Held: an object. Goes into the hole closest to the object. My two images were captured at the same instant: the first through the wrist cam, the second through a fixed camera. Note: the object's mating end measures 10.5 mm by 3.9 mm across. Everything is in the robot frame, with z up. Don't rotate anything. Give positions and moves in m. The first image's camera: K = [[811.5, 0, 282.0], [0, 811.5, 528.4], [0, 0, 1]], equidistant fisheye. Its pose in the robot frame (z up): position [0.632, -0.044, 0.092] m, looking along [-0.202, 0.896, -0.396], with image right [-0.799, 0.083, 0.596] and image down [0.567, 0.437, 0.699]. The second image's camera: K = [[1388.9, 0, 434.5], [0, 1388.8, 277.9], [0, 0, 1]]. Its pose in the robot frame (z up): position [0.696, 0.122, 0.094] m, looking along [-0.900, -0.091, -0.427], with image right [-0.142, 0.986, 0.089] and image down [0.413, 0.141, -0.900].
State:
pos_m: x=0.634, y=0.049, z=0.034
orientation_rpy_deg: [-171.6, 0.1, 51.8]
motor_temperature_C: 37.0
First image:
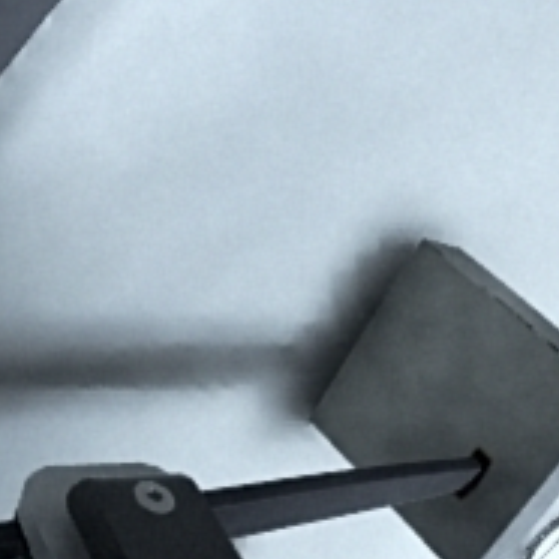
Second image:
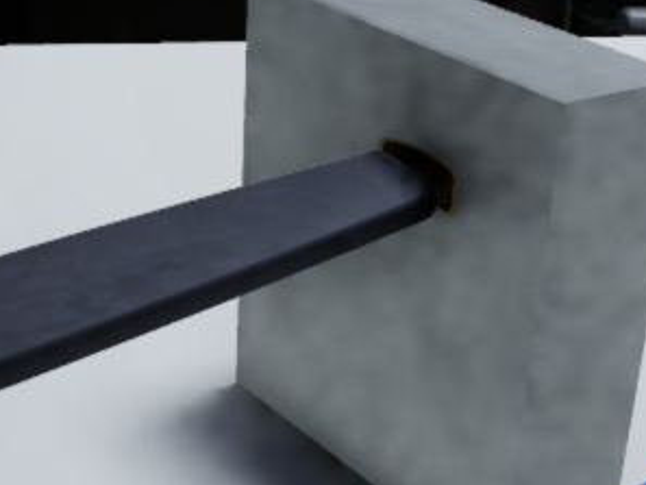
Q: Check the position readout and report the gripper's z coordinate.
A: 0.034 m

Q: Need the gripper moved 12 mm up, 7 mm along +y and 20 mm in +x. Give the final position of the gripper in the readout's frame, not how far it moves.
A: x=0.654, y=0.056, z=0.046

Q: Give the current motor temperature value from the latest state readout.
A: 37.0 C
